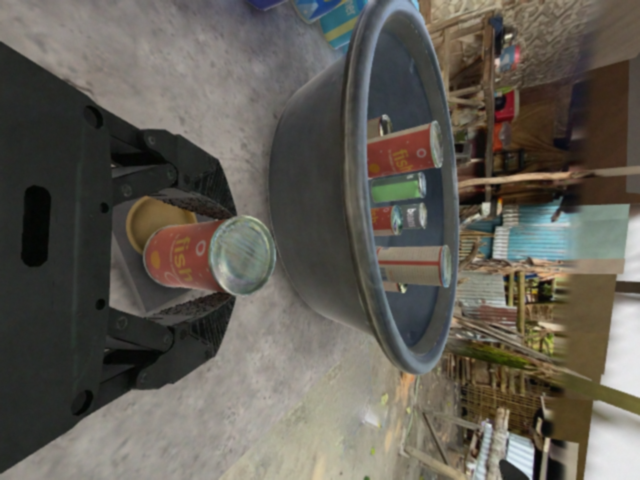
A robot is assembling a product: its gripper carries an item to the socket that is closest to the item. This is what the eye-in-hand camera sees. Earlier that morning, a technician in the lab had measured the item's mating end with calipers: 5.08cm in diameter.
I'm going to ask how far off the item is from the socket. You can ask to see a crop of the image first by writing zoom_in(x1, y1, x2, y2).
zoom_in(100, 150, 280, 330)
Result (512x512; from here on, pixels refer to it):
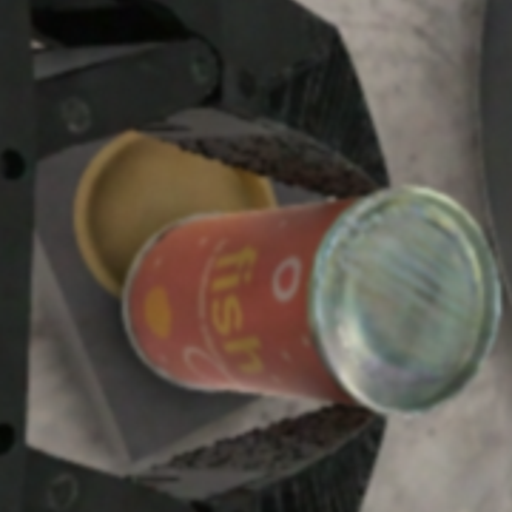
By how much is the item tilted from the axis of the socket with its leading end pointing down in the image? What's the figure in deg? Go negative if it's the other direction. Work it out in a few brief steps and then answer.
Leading end at (219, 301)
50 mm back along its center line: (320, 300)
If it were straight, that would be at (322, 302)
The difference has a component of 1.6 px up in the image
At about 3.96 px/mm, that's 1.6 / 3.96 = 0.4 mm
Its rear end leans asin(0.4 / 50) = 0° that way
Final answer: 0
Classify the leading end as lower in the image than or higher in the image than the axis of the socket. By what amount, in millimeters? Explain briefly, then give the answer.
Leading end at (219, 301), socket at (187, 220)
Gap along the axis ≈ 7.8 mm
Pushed straight in, it lands at (205, 301)
Its miss has a component of 81.2 px down in the image
Scale that way ≈ 3.41 px/mm
Offset = 81.2 / 3.41 = 23.8 mm
Final answer: Lower, 23.8 mm
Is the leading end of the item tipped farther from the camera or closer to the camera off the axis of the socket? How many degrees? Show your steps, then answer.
If it were straight, the item would be seen about 27° from end-on
It's seen about 27° from end-on
Its rear end leans 27 - 27 = 0°
Final answer: 0°
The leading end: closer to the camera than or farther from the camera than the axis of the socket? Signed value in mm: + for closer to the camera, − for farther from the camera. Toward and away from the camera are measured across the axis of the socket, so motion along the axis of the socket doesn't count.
-3.7
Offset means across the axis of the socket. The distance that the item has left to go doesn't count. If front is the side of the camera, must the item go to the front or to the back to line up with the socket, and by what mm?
To the front, 3.7 mm.
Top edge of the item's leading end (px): (213, 213)
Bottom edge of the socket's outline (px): (192, 309)
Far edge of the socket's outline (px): (271, 220)
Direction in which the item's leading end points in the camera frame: [-0.81, 0.04, 0.58]
